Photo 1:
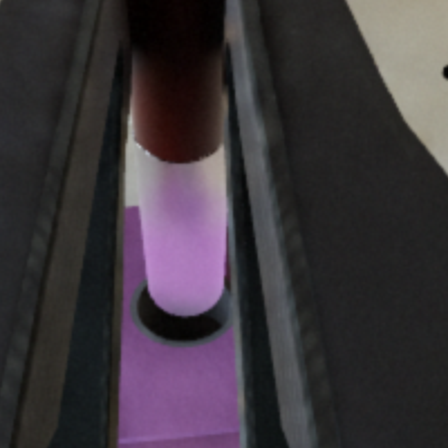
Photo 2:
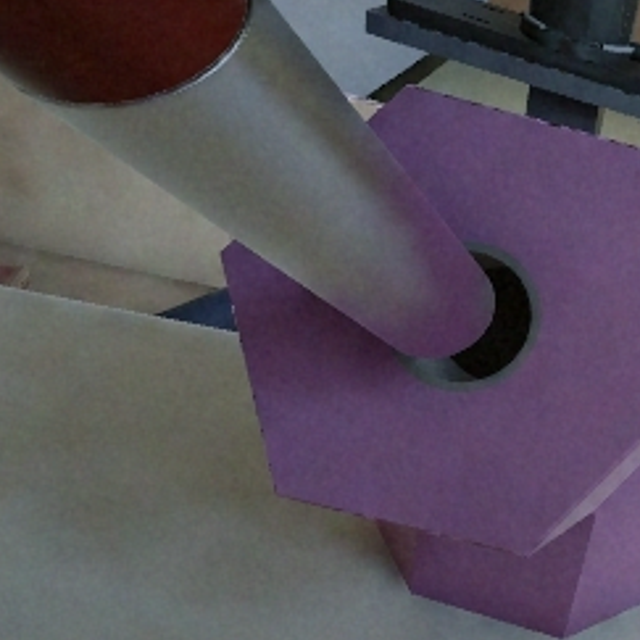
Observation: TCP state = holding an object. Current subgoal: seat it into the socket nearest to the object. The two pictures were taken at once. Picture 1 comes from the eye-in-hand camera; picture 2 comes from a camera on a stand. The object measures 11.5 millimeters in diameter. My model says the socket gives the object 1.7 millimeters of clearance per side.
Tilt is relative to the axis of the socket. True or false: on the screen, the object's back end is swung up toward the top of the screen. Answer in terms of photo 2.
True
